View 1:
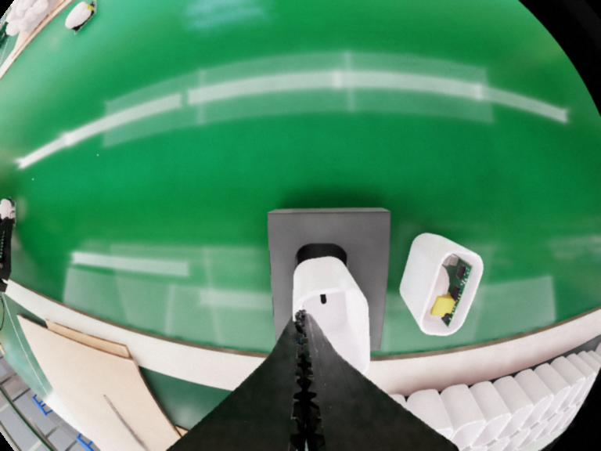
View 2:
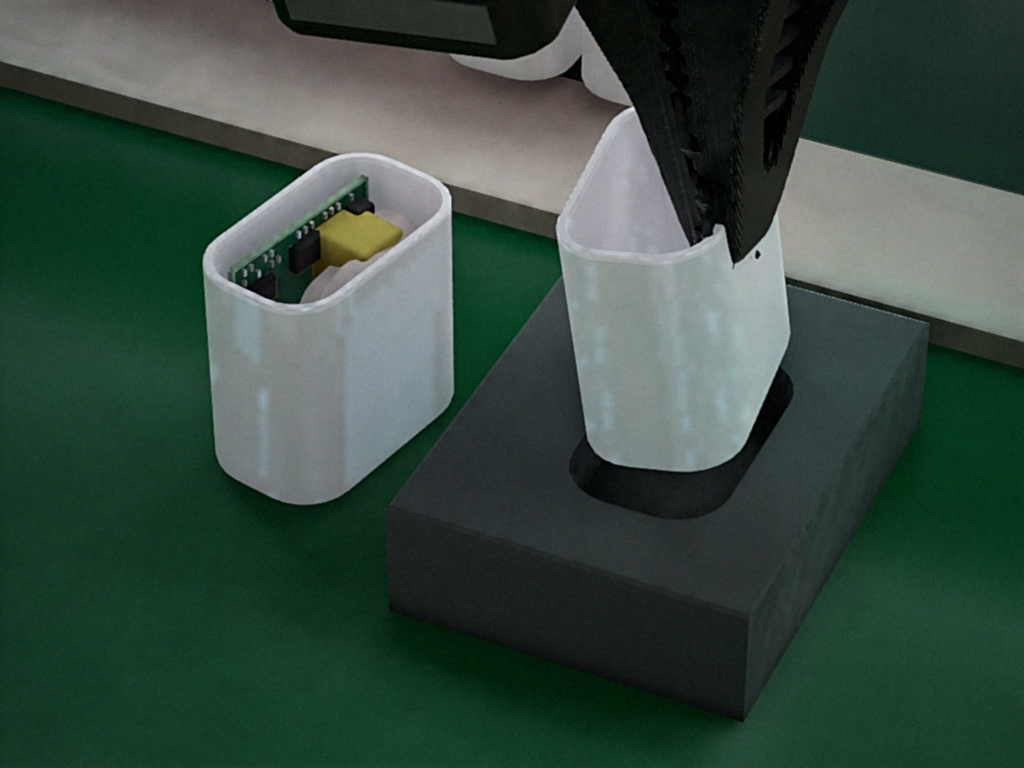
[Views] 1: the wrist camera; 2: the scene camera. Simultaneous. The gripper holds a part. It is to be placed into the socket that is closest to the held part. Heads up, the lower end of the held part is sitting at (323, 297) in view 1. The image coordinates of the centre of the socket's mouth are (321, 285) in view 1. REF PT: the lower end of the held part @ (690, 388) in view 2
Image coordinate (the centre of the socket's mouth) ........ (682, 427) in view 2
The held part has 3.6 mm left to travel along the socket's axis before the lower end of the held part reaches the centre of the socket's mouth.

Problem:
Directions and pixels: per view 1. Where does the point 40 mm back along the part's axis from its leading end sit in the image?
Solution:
(333, 340)
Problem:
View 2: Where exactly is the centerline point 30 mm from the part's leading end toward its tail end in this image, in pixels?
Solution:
(671, 238)
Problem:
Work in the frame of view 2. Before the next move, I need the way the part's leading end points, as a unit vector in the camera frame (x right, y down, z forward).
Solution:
[0.13, 0.80, 0.59]
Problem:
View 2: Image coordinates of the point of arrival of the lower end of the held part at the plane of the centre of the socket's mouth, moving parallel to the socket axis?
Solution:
(689, 405)
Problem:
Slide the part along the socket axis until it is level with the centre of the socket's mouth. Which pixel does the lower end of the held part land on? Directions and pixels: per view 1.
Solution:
(323, 295)
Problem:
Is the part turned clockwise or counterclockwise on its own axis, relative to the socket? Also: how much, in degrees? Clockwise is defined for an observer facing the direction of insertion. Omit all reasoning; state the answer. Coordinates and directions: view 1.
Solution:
counterclockwise, 6.6°
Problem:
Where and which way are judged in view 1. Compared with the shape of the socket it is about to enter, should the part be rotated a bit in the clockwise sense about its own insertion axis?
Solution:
Yes
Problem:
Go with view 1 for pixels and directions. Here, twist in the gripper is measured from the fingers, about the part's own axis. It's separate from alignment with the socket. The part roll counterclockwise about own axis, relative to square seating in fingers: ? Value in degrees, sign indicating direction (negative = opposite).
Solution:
6.6
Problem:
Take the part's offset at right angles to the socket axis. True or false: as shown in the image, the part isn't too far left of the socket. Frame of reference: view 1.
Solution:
True
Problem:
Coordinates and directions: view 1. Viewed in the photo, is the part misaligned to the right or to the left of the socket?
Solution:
Right
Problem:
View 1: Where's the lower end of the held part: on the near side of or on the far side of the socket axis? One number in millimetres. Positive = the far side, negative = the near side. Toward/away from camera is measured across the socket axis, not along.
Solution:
6
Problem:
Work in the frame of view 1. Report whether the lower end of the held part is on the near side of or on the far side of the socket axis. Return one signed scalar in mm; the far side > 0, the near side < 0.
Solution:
6
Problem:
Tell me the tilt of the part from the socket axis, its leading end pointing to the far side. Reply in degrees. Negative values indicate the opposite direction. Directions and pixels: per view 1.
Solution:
1.9
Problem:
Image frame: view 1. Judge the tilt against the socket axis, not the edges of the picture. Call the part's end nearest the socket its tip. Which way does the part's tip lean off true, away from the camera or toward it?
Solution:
Away
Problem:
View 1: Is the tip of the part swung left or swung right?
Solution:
It's swung left.
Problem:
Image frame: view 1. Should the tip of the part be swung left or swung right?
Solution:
It should be swung right.
